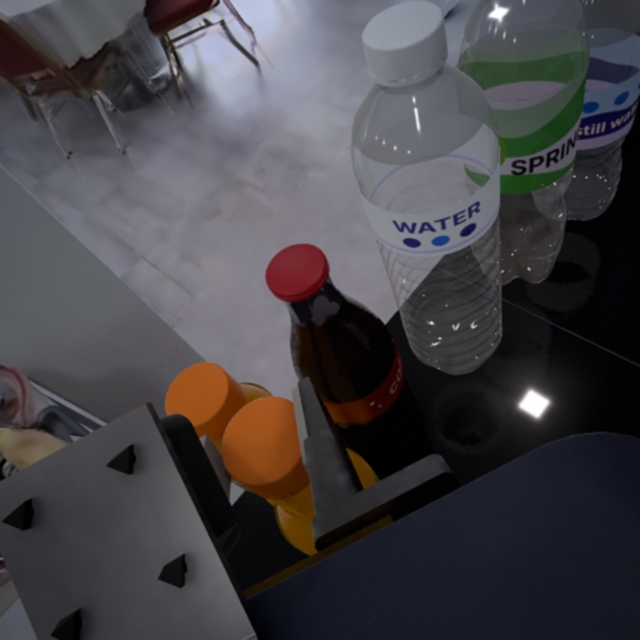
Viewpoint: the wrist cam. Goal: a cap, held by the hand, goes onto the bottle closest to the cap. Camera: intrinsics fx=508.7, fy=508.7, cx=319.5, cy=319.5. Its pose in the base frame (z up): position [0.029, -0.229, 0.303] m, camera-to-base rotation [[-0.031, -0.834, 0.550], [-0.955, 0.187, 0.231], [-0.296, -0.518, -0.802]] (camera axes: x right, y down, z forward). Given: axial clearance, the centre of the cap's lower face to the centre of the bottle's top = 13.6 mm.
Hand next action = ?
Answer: Move the cap 3.1 mm toward the bottom of the picture. Then slide it straight on.

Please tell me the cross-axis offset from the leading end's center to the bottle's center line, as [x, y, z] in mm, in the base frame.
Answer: [-3.1, -0.6, 0.0]

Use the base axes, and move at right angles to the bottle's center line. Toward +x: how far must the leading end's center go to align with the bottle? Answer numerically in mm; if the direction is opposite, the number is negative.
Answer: -3.1

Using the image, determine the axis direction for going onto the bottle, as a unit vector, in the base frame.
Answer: [0.00, 0.00, -1.00]
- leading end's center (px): x=281, y=454
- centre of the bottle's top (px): x=295, y=473
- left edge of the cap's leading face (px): x=241, y=458
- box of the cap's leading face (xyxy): [241, 412, 323, 500]
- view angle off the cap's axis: 28 deg
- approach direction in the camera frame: [0.30, 0.52, 0.80]
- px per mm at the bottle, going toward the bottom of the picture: 2.6
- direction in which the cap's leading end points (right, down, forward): [0.30, 0.52, 0.80]
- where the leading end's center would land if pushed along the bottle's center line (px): x=294, y=465
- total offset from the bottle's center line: 3.2 mm
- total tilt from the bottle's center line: 0 deg
